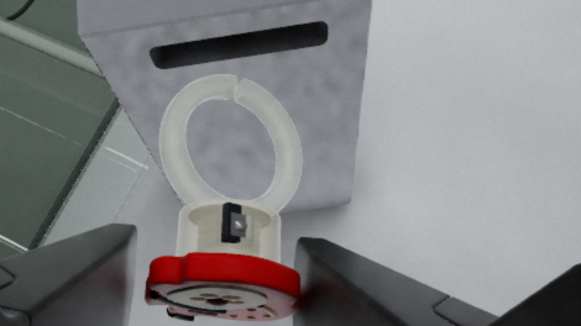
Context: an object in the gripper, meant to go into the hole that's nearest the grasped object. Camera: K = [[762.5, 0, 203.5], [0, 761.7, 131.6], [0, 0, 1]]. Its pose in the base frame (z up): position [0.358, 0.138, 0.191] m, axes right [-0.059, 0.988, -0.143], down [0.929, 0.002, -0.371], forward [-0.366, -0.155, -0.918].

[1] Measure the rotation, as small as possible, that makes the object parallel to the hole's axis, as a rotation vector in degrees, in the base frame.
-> [0, 2, 8]
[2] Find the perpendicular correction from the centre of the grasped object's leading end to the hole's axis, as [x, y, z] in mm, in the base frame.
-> [-0.2, 1.3, 5.7]
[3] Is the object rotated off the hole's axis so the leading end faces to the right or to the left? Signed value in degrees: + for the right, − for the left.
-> 9
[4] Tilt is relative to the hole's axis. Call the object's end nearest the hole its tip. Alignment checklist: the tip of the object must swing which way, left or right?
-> left
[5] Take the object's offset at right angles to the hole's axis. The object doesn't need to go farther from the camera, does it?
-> No, it doesn't.
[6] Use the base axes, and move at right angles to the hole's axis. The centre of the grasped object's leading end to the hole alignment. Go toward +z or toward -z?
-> +z
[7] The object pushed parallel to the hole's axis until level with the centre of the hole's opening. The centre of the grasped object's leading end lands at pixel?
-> (234, 65)
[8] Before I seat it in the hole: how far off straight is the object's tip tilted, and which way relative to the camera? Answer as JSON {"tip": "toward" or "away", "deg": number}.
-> {"tip": "away", "deg": 2}
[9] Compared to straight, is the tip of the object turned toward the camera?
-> No
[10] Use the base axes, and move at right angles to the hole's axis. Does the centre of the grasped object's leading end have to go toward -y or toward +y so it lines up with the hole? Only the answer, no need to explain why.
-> +y
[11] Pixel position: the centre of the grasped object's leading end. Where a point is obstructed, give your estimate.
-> (235, 79)
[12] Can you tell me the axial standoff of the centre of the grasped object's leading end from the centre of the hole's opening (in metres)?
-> 0.003 m
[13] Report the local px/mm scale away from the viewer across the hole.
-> 3.3
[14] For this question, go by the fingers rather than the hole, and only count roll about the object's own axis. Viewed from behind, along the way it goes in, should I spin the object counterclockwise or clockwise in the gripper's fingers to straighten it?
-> counterclockwise
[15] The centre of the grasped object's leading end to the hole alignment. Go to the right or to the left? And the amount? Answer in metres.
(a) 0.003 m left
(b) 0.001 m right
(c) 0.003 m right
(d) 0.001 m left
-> b
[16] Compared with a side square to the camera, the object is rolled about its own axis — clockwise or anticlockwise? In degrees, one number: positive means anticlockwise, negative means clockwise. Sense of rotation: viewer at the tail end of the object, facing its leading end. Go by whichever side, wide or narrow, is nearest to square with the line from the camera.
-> -28
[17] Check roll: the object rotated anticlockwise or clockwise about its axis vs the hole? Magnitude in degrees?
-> clockwise, 35°
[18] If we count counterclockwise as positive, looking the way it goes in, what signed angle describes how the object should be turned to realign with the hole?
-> 35°
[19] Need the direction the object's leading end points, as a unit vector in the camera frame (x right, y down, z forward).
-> [0.06, -0.91, 0.40]
